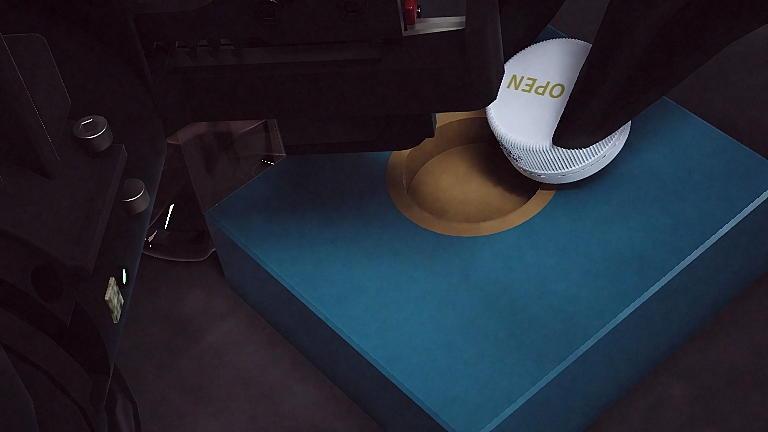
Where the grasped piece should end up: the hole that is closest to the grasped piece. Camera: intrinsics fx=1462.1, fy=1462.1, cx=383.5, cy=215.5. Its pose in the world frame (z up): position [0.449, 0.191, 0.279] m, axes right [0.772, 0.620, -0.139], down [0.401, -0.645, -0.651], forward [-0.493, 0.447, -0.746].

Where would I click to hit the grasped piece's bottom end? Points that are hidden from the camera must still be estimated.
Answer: (567, 128)
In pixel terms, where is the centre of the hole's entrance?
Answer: (473, 168)
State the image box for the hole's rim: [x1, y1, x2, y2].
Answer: [402, 117, 546, 223]
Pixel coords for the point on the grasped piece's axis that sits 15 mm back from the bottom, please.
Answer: (548, 91)
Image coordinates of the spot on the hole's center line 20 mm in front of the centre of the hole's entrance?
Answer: (465, 107)
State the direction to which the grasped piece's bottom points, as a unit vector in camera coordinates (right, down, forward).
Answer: [0.38, 0.50, 0.78]
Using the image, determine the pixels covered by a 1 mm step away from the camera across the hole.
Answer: 3.1
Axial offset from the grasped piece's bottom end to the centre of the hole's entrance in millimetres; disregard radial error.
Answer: 7.8 mm
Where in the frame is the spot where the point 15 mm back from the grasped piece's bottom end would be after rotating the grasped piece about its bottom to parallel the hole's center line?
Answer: (564, 80)
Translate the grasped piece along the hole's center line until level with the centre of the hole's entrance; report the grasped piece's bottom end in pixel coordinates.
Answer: (568, 151)
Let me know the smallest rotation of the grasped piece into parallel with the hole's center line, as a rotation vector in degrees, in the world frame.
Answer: [-15, 6, 0]
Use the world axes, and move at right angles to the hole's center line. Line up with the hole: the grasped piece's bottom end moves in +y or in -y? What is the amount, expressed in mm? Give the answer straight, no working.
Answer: -y, 15.9 mm
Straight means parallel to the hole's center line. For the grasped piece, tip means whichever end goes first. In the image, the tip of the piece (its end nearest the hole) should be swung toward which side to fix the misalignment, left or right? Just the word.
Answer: left
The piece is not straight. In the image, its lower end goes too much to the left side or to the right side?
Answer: right
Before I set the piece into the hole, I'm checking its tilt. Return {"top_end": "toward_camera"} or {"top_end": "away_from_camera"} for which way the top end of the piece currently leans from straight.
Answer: {"top_end": "toward_camera"}
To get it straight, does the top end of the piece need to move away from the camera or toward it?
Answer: Away
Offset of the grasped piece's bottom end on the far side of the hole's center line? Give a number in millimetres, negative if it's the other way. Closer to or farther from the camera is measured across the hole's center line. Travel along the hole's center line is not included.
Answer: 2.3
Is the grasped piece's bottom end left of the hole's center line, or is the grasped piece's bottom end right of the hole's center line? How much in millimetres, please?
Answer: right, 22.2 mm
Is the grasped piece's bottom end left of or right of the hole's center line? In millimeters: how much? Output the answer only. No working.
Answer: right, 22.2 mm
